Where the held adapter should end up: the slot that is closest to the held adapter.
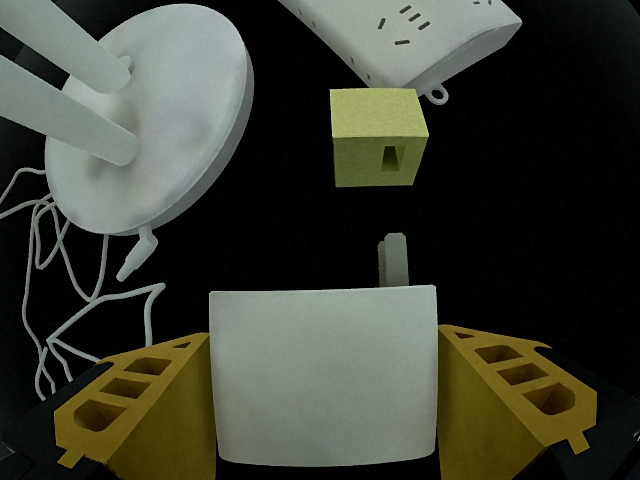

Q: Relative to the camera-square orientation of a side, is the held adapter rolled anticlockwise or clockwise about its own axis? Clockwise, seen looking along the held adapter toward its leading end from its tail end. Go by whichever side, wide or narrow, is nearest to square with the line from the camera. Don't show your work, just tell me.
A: clockwise

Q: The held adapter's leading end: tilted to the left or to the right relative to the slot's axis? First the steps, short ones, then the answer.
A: Leading end at [390, 237]
50 mm back along its center line: [395, 394]
If it were straight, that would be at [401, 401]
The difference has a component of 6.7 px to the left
At about 3.33 px/mm, that's 6.7 / 3.33 = 2.0 mm
Its tail end leans asin(2.0 / 50) = 2° that way, so its leading end points to the right
Answer: right

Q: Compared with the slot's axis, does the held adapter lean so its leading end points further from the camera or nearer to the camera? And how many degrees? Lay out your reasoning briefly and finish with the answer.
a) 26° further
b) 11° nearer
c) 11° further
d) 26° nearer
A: If it were straight, the held adapter would be seen about 68° from end-on
It's seen about 79° from end-on
Its tail end leans 79 - 68 = 11° further from the camera, so its leading end points nearer to the camera
Answer: b
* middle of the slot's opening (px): [392, 159]
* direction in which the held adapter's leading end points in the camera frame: [-0.03, -0.98, 0.19]
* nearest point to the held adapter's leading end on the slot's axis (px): [404, 236]
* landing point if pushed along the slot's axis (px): [380, 160]
